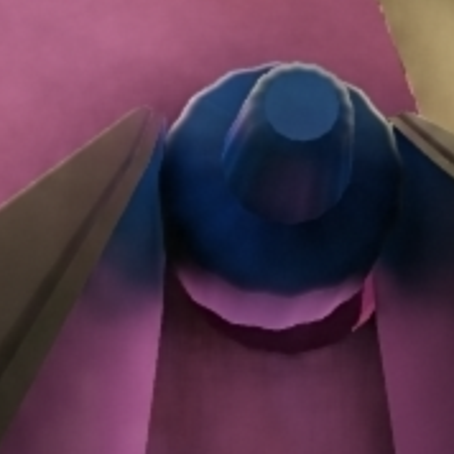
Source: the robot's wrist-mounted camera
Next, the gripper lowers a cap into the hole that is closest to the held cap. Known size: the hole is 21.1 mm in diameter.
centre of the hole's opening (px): (285, 247)
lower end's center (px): (271, 217)
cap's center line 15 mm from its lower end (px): (285, 168)
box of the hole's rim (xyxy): [174, 146, 393, 355]
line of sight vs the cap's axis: 14°
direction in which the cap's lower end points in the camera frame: [0.01, 0.46, 0.89]
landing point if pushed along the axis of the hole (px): (265, 245)
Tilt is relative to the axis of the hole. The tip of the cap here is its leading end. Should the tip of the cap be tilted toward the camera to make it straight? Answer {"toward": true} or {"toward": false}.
{"toward": true}
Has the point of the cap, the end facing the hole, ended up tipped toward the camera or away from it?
Away from it
